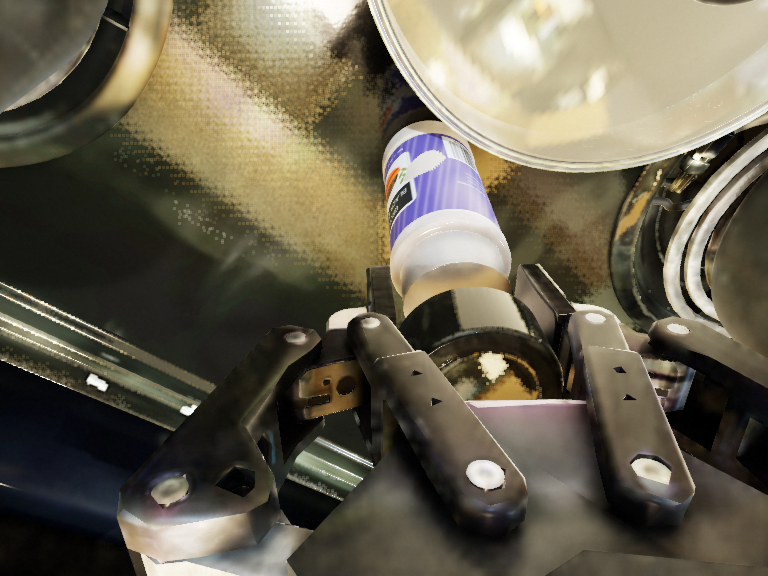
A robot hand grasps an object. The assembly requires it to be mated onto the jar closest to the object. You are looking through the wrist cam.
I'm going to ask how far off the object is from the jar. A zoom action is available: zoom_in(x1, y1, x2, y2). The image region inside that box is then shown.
zoom_in(270, 150, 580, 460)
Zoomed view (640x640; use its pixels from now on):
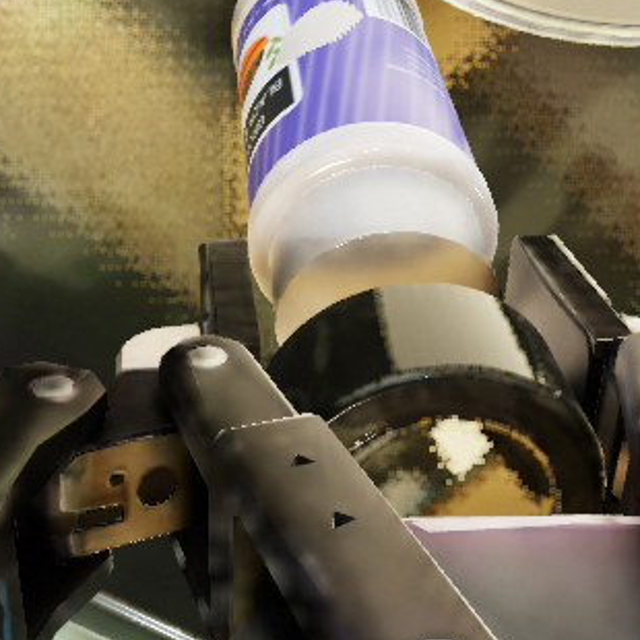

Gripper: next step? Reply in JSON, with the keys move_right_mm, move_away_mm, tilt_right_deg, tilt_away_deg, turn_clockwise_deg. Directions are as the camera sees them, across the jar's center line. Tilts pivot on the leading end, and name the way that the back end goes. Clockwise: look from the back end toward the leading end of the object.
{"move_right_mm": 0.2, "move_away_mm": 6.5, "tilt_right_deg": -3, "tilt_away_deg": 11, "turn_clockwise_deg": 0}
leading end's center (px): (406, 412)
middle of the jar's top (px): (388, 321)
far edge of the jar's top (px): (403, 395)
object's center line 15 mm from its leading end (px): (426, 482)
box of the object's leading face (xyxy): [255, 281, 558, 525]
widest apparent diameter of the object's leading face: 308 px
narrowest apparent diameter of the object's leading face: 240 px
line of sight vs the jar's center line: 45°
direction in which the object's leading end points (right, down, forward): [-0.04, -0.50, 0.86]
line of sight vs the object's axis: 39°
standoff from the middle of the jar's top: 25.6 mm
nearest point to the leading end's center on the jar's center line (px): (413, 440)
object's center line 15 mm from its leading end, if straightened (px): (424, 498)
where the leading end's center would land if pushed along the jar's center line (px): (381, 293)
